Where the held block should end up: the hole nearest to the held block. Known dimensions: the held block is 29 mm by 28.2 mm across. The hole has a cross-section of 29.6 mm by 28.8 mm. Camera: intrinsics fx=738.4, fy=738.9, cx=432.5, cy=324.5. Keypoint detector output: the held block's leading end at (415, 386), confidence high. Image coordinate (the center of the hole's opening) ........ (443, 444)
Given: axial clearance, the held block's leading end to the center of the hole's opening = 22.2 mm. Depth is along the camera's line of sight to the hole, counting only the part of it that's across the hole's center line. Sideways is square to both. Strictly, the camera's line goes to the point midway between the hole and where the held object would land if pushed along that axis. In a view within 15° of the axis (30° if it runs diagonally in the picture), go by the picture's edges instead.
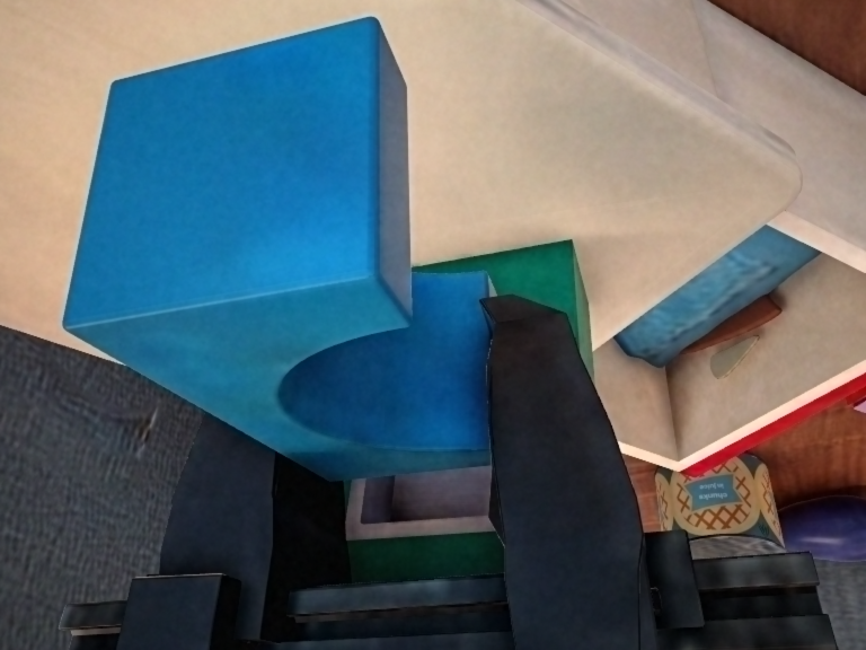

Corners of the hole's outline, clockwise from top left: (378, 388), (521, 370), (522, 513), (359, 524)
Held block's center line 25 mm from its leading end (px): (360, 322)
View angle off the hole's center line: 34°
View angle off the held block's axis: 26°
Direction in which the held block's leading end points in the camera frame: [0.27, 0.41, 0.87]
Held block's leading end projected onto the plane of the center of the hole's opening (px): (455, 452)
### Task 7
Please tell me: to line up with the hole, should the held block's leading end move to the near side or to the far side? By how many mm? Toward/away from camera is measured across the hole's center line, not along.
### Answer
Far side, 2.9 mm
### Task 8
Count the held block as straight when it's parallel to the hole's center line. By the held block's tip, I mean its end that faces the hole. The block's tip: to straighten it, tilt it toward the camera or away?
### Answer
Toward, by 13°.
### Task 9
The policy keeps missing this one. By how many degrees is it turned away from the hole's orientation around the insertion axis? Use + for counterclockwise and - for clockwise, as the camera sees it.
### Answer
2°
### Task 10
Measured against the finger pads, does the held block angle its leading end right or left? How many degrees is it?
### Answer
Left, 2°
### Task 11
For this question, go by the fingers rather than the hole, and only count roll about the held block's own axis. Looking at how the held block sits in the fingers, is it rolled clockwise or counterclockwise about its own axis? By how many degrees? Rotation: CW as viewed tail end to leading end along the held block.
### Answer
0°
